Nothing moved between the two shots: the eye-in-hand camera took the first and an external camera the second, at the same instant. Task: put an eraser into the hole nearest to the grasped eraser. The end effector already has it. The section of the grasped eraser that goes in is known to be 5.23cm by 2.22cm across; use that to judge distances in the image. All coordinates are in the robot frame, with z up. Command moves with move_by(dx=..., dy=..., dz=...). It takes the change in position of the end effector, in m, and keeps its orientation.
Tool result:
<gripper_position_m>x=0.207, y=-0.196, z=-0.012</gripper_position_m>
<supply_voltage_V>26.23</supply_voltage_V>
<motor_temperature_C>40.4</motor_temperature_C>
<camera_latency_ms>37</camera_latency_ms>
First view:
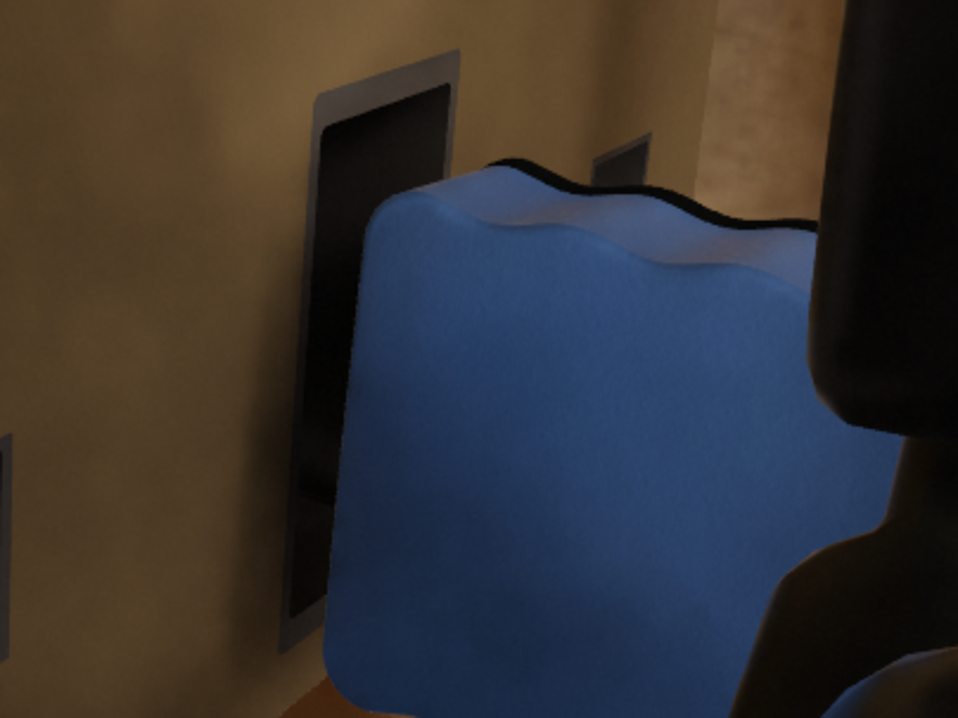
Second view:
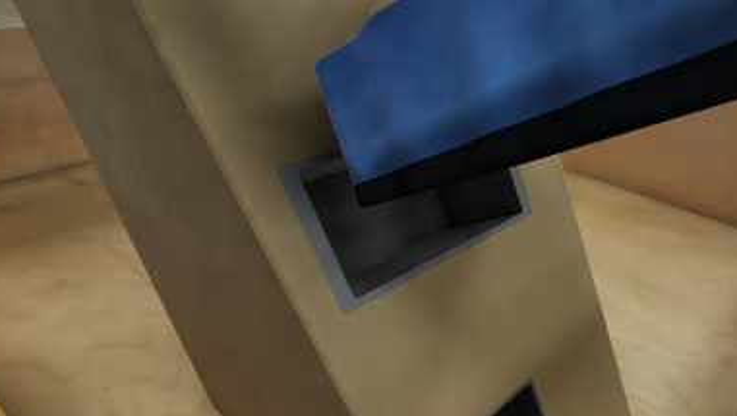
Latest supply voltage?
26.23 V
